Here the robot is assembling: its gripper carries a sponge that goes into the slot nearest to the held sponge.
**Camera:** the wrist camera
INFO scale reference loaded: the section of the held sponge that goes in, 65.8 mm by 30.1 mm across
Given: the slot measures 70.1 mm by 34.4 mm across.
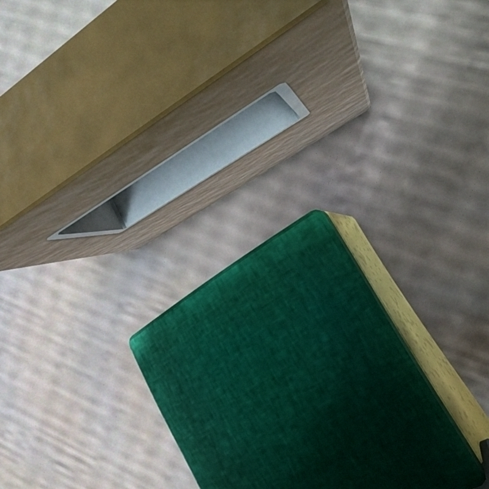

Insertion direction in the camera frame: [-0.47, -0.88, 0.08]
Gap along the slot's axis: 32.8 mm
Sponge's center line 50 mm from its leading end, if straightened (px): [324, 441]
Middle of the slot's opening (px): [184, 173]
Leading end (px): [237, 275]
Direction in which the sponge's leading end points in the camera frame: [-0.47, -0.84, 0.26]

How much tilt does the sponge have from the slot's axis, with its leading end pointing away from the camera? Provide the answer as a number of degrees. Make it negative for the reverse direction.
10.6

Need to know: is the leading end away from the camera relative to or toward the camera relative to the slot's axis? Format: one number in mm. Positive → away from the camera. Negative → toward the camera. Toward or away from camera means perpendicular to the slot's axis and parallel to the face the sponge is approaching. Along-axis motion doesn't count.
-1.6

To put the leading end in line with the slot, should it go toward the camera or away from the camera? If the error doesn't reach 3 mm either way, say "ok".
ok
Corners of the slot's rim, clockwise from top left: [55, 235], [274, 90], [302, 117], [123, 229]
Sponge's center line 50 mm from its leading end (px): [332, 448]
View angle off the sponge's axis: 77.8 degrees
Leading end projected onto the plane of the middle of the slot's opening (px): [183, 172]

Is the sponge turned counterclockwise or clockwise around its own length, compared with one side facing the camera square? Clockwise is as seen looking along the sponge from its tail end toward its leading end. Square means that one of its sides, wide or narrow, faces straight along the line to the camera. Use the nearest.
Counterclockwise

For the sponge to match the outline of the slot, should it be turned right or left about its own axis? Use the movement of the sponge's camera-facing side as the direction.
Right

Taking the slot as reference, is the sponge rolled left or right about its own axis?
Left
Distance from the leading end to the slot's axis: 1.6 mm
